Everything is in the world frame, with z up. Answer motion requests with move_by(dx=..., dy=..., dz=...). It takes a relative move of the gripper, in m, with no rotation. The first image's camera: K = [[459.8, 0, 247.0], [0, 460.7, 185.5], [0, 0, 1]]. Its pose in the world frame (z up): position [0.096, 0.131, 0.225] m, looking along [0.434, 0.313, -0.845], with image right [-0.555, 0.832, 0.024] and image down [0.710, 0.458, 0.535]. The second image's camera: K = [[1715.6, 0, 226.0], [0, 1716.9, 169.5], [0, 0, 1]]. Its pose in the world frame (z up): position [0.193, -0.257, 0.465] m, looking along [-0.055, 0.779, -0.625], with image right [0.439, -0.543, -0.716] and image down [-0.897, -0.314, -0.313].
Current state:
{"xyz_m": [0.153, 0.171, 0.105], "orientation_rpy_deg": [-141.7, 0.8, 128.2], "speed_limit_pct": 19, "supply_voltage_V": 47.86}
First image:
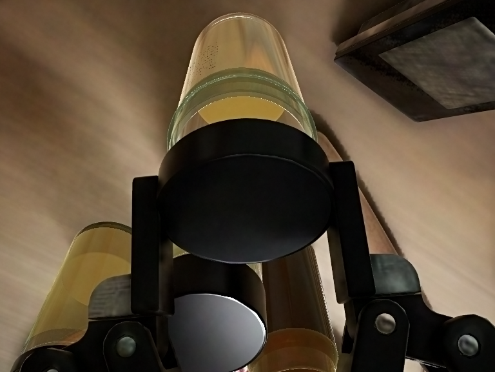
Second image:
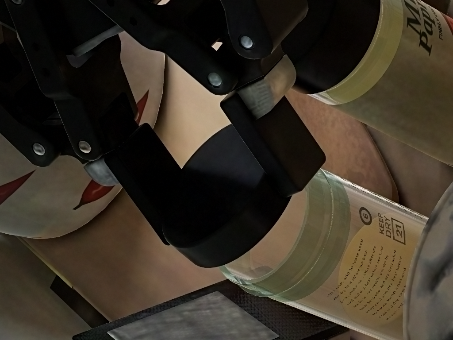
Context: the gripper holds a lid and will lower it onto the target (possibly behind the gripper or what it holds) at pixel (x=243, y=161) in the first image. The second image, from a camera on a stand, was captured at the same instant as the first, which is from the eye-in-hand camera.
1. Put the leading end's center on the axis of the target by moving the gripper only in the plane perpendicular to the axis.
move_by(dx=-0.002, dy=-0.002, dz=0.000)

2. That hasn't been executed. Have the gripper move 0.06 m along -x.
move_by(dx=-0.060, dy=0.000, dz=0.000)
